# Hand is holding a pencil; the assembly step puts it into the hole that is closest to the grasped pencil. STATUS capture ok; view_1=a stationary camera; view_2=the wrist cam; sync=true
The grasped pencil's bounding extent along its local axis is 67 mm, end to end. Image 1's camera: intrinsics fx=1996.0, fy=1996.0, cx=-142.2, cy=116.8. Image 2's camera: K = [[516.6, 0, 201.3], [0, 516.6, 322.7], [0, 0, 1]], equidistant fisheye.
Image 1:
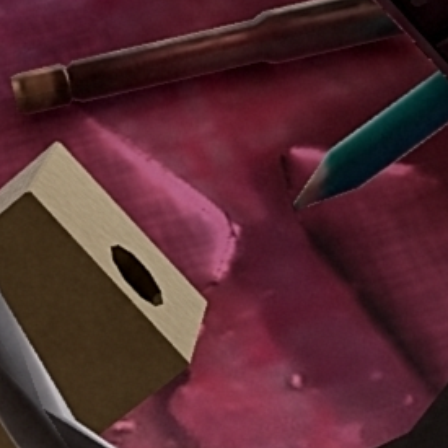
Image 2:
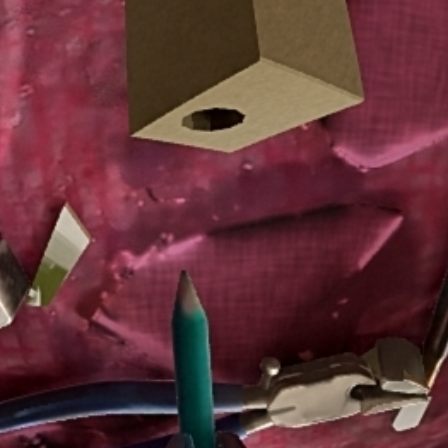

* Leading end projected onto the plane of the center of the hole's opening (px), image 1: (159, 314)
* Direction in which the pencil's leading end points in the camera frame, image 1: [-0.72, 0.59, 0.35]

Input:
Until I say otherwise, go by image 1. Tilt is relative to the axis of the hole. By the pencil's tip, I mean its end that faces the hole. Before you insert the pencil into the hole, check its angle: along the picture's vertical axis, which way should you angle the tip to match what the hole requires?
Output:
Down

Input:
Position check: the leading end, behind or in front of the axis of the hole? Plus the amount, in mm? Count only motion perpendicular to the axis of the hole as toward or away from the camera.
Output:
3.5 mm in front

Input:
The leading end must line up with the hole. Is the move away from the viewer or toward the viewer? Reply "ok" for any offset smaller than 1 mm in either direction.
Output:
Away
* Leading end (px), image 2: (183, 270)
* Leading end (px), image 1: (295, 206)
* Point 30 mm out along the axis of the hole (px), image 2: (225, 276)
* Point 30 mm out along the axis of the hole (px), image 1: (279, 160)
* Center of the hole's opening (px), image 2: (213, 120)

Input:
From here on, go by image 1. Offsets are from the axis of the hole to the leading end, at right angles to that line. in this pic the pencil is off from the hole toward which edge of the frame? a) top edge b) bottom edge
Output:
b

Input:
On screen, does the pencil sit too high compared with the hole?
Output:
No
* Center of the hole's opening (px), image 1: (136, 275)
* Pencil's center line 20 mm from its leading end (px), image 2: (191, 376)

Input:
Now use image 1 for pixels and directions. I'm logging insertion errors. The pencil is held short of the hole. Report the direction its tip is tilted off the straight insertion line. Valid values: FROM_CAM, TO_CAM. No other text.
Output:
TO_CAM

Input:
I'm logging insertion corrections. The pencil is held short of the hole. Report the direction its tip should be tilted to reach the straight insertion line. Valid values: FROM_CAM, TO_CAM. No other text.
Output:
FROM_CAM
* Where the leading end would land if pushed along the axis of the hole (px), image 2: (173, 126)
